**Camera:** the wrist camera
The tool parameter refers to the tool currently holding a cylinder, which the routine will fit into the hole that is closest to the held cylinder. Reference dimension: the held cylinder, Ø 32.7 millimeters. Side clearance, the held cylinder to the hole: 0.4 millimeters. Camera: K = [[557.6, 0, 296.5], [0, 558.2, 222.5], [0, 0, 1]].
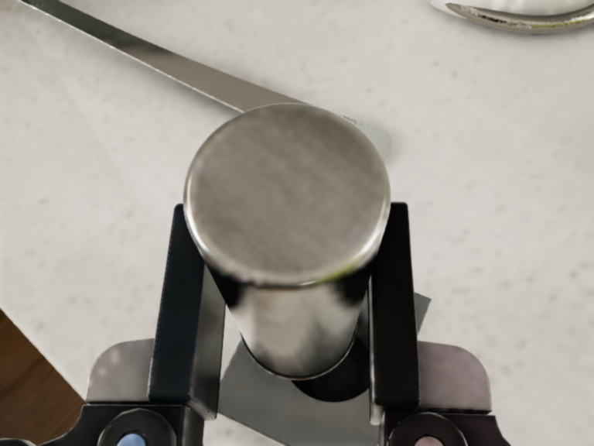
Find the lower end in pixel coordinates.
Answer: (298, 320)

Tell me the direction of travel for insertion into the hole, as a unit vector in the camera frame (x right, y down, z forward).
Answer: [0.04, 0.41, 0.91]

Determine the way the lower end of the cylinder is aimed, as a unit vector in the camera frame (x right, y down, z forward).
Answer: [0.02, 0.41, 0.91]

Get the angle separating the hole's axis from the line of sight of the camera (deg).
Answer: 12 degrees

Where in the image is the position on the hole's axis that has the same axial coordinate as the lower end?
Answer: (334, 328)

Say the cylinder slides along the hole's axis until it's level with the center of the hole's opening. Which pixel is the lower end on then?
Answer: (301, 341)

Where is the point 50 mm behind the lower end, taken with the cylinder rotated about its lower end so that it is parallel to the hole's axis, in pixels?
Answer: (289, 257)

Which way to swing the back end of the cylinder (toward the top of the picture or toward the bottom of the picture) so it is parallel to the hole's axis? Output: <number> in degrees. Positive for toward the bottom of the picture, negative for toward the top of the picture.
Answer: 0

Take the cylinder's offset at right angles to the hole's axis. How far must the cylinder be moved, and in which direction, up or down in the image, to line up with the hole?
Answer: 2.2 mm down

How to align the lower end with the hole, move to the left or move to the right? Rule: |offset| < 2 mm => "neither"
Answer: Right

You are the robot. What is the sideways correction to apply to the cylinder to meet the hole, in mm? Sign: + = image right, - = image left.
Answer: +10.1 mm

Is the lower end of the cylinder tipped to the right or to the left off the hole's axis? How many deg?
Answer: Left, 1 degree

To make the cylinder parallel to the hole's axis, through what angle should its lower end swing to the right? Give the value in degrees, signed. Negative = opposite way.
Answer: +1
